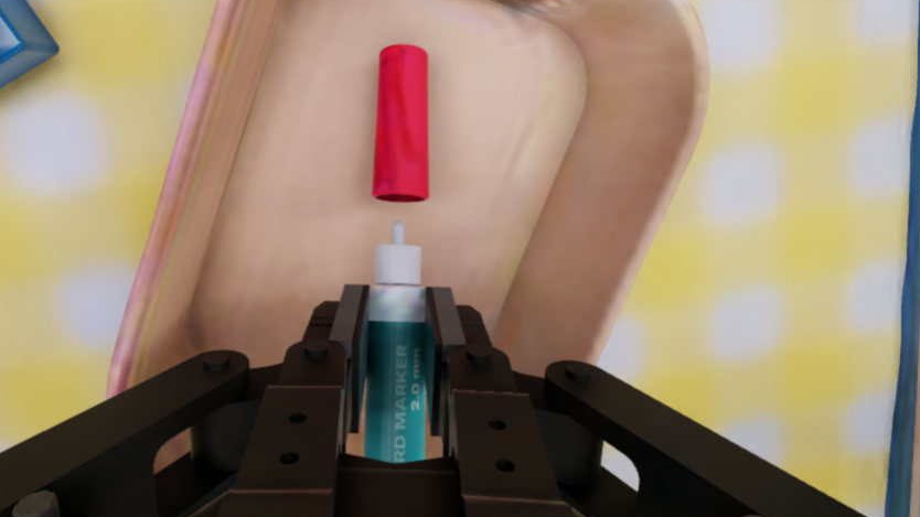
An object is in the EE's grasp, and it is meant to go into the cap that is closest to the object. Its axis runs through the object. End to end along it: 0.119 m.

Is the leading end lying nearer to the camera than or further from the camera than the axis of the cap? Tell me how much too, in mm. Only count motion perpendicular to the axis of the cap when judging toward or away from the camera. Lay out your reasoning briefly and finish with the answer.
Leading end at (398, 220), cap at (400, 198)
Gap along the axis ≈ 6.7 mm
Pushed straight in, it lands at (399, 197)
Its miss has a component of 0.9 px nearer to the camera
Scale that way ≈ 0.55 px/mm
Offset = 0.9 / 0.55 = 1.6 mm
=> 1.6 mm nearer

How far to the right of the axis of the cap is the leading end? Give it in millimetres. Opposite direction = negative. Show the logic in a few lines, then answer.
Leading end at (398, 220), cap at (400, 198)
Gap along the axis ≈ 6.7 mm
Pushed straight in, it lands at (399, 197)
Its miss has a component of 0.9 px to the left
Scale that way ≈ 3.57 px/mm
Offset = 0.9 / 3.57 = 0.3 mm
=> -0.3

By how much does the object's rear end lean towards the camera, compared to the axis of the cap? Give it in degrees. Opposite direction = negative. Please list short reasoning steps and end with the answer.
Leading end at (398, 220)
50 mm back along its center line: (395, 408)
If it were straight, that would be at (394, 407)
The difference has a component of 0.9 px nearer to the camera
At about 0.77 px/mm, that's 0.9 / 0.77 = 1.2 mm
Its rear end leans asin(1.2 / 50) = 1° that way, so its leading end points further from the camera
=> 1

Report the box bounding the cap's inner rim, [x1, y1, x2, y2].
[375, 194, 424, 201]

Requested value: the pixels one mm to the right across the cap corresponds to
3.6

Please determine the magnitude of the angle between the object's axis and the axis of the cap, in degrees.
1
